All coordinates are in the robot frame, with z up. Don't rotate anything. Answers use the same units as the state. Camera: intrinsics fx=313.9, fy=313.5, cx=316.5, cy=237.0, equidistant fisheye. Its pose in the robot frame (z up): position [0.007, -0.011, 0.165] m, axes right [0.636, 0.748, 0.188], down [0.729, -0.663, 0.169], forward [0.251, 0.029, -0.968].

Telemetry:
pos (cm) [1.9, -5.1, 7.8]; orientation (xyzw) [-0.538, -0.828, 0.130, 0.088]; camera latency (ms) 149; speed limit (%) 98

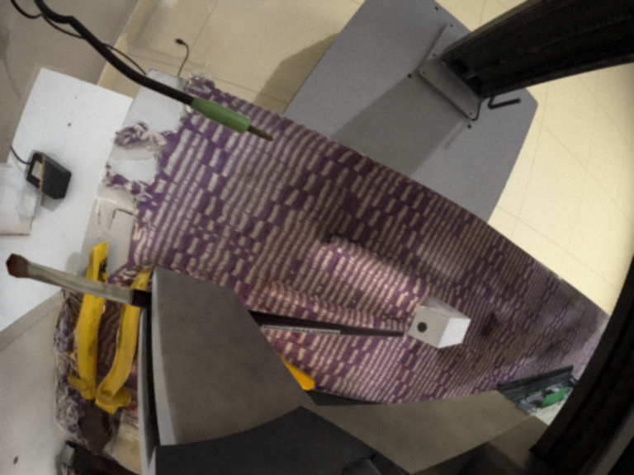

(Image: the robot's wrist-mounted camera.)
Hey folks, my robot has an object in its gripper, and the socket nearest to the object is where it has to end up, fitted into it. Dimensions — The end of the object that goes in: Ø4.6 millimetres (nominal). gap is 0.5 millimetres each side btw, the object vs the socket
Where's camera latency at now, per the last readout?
149 ms
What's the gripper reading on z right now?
7.8
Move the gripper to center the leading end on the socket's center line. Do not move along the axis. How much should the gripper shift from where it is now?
[-0.1, 0.7, 0.4]
